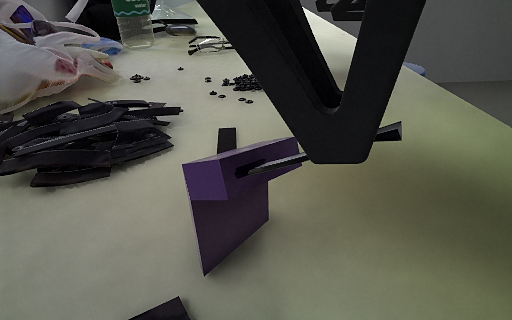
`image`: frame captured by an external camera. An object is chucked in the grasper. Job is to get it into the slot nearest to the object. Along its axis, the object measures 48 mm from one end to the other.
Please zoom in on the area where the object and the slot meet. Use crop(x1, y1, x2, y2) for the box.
crop(220, 50, 470, 300)
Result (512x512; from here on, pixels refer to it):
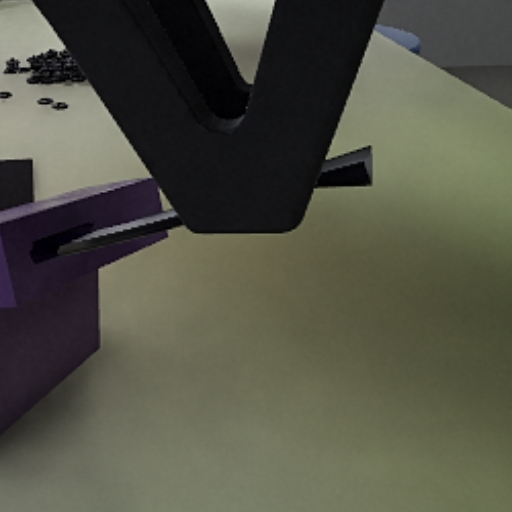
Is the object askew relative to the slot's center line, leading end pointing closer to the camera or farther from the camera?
closer
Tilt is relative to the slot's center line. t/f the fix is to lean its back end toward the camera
true
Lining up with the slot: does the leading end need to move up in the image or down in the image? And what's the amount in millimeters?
0.5 mm up
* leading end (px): [77, 243]
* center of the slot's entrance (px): [65, 241]
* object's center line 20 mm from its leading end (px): [180, 214]
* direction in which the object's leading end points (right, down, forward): [-0.78, 0.24, 0.58]
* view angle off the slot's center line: 48 degrees
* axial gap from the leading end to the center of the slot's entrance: 3.0 mm
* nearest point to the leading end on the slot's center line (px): [78, 240]
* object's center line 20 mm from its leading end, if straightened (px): [177, 234]
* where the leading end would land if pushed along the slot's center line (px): [64, 244]
